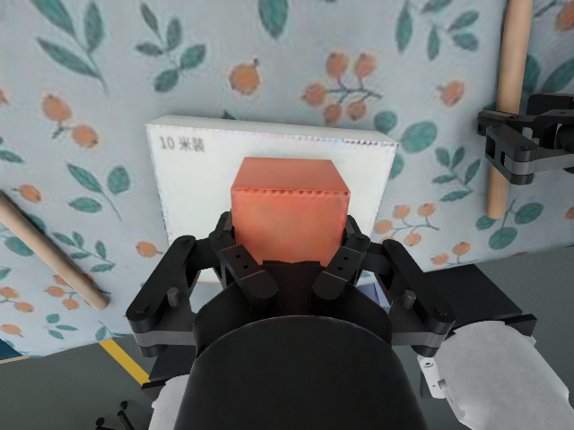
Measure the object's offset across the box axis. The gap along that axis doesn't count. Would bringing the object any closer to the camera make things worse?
Yes
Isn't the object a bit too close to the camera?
Yes
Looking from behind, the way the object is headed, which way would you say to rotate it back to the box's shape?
Clockwise.
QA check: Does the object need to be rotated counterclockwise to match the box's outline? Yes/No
No
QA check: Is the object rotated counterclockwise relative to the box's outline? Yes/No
Yes
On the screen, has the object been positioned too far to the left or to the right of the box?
It has been positioned too far to the right.
